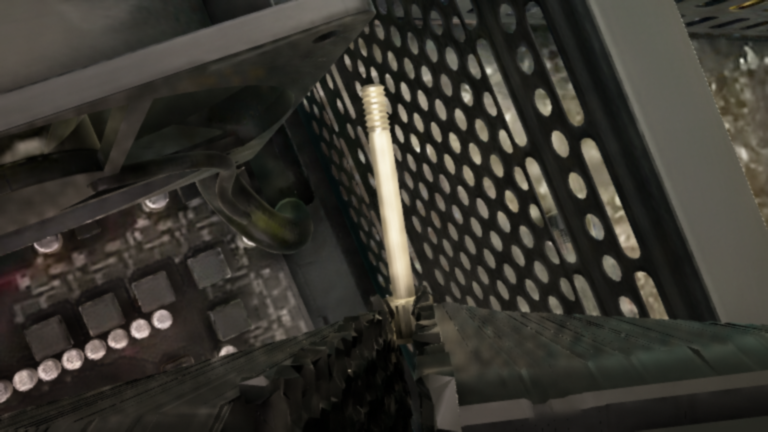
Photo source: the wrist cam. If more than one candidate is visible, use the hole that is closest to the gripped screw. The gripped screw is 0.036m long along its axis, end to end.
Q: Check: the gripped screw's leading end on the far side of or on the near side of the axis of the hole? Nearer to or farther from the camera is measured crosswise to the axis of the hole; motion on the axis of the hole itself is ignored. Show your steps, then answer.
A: Leading end at x=371, y=85, hole at x=325, y=36
Gap along the axis ≈ 8.4 mm
Pushed straight in, it lands at x=347, y=29
Its miss has a component of 2.2 px to the far side
Scale that way ≈ 1.42 px/mm
Offset = 2.2 / 1.42 = 1.5 mm
=> Far side
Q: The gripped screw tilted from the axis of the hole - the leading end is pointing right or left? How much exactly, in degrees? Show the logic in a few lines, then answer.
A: Leading end at x=371, y=85
30 mm back along its center line: x=404, y=297
If it were straight, that would be at x=455, y=282
The difference has a component of 52.9 px left
At about 7.11 px/mm, that's 52.9 / 7.11 = 7.4 mm
Its rear end leans asin(7.4 / 30) = 14° that way, so its leading end points right
=> 14° right
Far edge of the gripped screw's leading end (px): x=372, y=86
